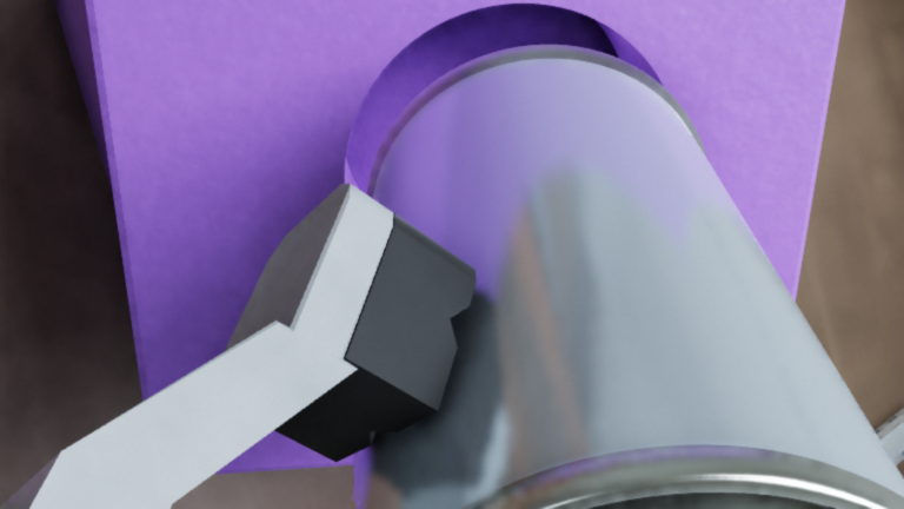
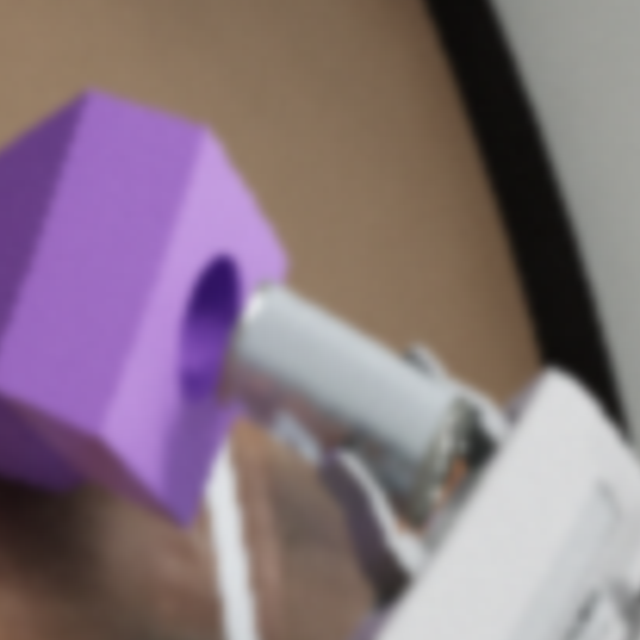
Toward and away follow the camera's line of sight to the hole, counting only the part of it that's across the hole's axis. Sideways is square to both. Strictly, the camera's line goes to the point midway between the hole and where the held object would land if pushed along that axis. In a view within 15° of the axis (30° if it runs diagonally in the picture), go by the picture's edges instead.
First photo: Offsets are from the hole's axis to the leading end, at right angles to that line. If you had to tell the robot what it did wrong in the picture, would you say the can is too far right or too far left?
I'd say it's too far right.
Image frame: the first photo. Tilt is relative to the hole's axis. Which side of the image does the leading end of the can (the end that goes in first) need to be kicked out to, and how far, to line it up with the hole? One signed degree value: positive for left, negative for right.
7.2°
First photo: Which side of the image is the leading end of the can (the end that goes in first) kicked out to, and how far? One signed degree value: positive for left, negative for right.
-7.2°
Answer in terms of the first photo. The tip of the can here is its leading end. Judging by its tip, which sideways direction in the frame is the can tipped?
Right
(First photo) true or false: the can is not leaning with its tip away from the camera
true
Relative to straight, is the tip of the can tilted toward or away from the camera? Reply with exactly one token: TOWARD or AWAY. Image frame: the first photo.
TOWARD
